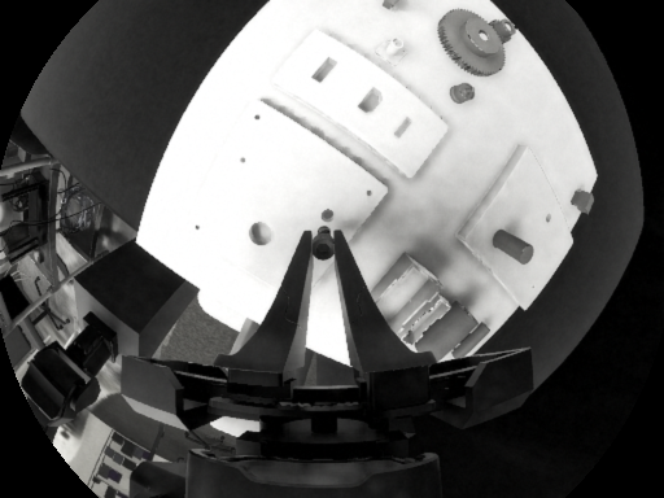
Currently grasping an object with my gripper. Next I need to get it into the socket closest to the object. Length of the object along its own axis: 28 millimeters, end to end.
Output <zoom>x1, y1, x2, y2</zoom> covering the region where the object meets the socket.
<zoom>260, 170, 390, 300</zoom>
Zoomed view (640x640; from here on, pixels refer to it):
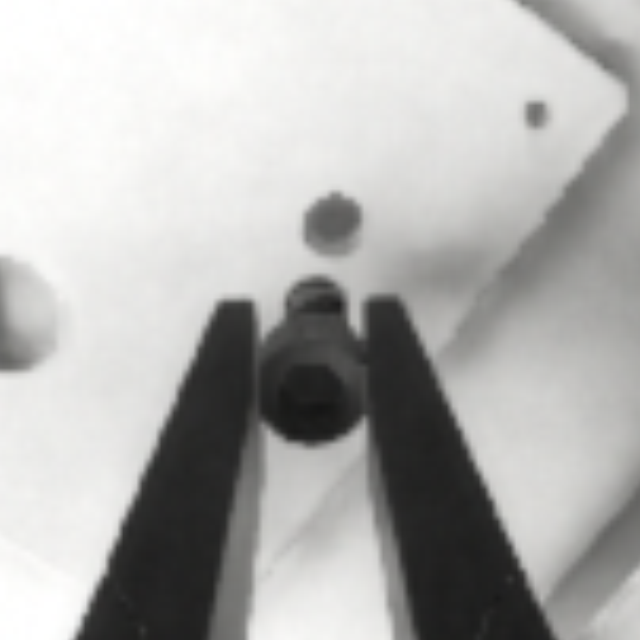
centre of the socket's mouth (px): [335, 226]

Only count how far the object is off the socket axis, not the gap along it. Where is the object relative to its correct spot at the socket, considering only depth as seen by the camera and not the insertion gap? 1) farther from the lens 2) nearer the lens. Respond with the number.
1

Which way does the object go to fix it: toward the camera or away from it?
Toward the camera, 6.8 mm.
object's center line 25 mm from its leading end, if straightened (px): [318, 373]

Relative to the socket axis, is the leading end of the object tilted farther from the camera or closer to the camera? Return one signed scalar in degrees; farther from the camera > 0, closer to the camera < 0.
-2.0

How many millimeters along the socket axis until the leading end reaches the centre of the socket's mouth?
Unclear when looking along the axis: about 10 to 27 mm. A look from the side would help.
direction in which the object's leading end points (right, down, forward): [-0.02, -0.41, 0.91]
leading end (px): [315, 303]
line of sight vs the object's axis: 19.9°
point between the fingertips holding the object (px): [299, 319]
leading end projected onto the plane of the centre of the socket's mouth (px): [314, 276]
